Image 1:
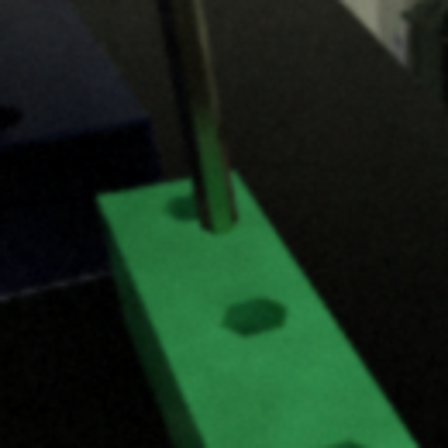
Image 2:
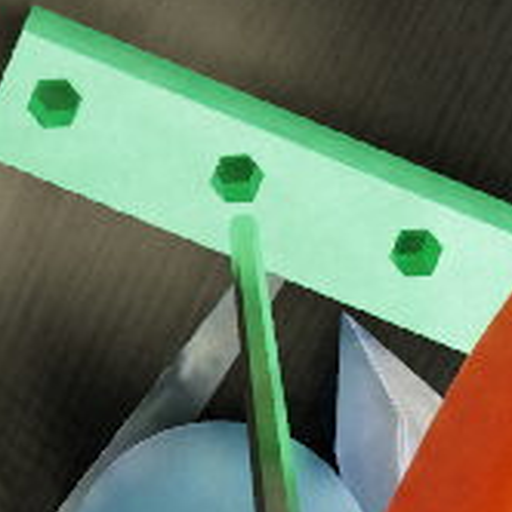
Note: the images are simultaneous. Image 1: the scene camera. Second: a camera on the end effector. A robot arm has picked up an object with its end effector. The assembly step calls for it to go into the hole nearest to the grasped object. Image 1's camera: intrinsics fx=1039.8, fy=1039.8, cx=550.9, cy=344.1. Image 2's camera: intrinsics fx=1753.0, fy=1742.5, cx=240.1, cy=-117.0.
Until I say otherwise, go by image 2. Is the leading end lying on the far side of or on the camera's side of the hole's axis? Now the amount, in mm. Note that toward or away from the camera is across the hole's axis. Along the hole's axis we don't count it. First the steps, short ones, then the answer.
Image 2: leading end at (242, 225), hole at (237, 178)
Image 1: leading end at (219, 229), hole at (254, 316)
Let g be the gap along the axis, d the offset away from image 2's camera, and s the offset to the right in image 2
s ≈ -0.3 mm
In image 2 it looks 7.2 mm out along the axis: 0.26 g + 0.96 d = 7.2
In image 1 it looks 11.2 mm out along the axis: 0.82 g - 0.4 d - 0.4 s = 11.2
Solving: g = 15.2 mm, d = 3.4 mm
Final answer: far side, 3.4 mm
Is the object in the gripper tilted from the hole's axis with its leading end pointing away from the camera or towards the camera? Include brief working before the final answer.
If it were straight, the object would be seen about 17° from end-on
It's seen about 15° from end-on
Its tail end leans 17 - 15 = 2° towards the camera, so its leading end points away from the camera
Final answer: away
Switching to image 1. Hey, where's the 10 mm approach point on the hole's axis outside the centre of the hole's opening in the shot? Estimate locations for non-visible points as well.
(245, 252)
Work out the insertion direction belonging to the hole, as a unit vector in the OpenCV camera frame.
[-0.05, 0.80, 0.60]
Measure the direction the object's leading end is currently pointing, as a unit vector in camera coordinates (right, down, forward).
[-0.07, 0.81, 0.58]
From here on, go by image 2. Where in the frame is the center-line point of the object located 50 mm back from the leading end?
(264, 325)
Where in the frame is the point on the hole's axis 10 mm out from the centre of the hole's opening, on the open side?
(239, 195)
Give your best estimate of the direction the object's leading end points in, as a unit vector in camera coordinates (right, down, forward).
[-0.05, -0.06, 1.00]
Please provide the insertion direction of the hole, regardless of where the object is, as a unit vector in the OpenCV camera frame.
[-0.05, -0.09, 0.99]
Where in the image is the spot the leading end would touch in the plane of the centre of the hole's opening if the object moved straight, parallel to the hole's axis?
(238, 198)
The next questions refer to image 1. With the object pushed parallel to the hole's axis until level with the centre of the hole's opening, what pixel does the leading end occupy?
(235, 328)
